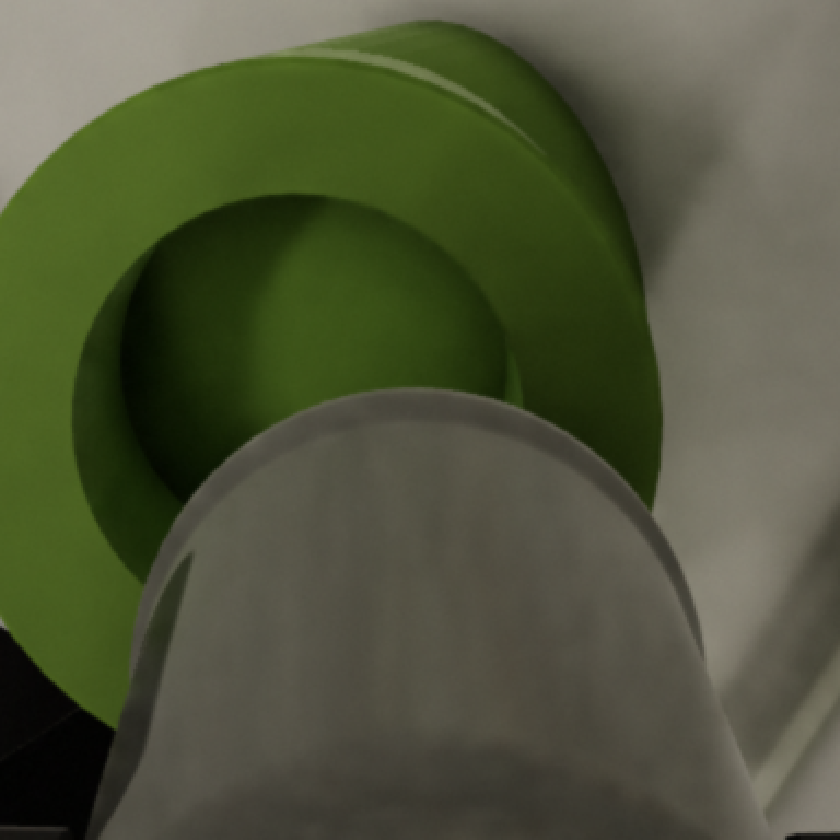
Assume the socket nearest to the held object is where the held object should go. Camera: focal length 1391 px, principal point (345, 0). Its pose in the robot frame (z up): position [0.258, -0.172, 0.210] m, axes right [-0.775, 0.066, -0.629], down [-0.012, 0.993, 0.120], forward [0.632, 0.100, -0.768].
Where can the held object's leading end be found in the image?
(415, 668)

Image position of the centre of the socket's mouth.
(296, 420)

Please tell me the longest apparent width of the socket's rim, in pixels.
457 px

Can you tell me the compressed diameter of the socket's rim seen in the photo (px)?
447 px

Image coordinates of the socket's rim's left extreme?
(73, 391)

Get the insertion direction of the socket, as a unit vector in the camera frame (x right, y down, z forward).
[0.04, 0.01, 1.00]

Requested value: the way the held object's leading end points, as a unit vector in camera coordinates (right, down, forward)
[0.03, 0.02, 1.00]

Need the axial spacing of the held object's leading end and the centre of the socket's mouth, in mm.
29.5 mm

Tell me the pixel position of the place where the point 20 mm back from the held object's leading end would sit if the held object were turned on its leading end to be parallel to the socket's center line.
(417, 808)

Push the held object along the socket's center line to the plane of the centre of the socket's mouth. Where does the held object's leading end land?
(414, 534)

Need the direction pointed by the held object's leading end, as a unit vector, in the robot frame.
[0.61, 0.12, -0.78]

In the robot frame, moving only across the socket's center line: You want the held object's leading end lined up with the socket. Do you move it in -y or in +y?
-y

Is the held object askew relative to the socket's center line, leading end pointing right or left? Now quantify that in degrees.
Left, 0.8°

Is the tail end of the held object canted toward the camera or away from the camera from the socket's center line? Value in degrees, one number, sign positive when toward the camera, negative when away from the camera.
0.6

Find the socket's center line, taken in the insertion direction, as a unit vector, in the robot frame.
[0.60, 0.12, -0.79]

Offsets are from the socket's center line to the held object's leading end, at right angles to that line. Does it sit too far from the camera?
Yes.

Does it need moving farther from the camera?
No.

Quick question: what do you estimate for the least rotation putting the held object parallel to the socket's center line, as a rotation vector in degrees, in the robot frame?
[0, 1, 0]
